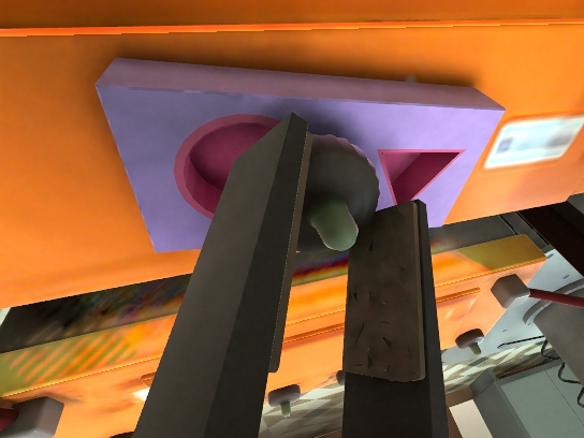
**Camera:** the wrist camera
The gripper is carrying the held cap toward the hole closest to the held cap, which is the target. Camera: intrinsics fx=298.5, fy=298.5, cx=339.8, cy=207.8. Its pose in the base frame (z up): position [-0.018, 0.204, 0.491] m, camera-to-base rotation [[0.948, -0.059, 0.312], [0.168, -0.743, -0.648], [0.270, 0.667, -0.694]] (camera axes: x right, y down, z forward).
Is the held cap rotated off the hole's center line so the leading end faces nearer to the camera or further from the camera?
Further
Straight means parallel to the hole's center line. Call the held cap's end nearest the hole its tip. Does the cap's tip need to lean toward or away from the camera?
It needs to lean toward the camera.
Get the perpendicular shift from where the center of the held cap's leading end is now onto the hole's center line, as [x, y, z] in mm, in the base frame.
[-18.1, -3.5, 0.0]
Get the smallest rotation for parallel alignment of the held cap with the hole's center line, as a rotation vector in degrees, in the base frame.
[8, -3, 0]
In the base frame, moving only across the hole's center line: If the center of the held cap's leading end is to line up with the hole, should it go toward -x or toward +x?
-x
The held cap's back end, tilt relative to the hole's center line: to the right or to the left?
Right
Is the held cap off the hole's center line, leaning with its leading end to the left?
Yes
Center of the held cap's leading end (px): (315, 189)
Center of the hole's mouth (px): (251, 178)
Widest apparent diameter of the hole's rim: 127 px
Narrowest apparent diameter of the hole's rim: 99 px
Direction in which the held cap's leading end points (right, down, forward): [-0.35, -0.55, 0.76]
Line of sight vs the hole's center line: 37°
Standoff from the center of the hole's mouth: 11.4 mm
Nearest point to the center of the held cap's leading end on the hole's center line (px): (253, 201)
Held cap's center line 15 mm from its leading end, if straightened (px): (327, 224)
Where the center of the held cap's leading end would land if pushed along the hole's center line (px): (308, 168)
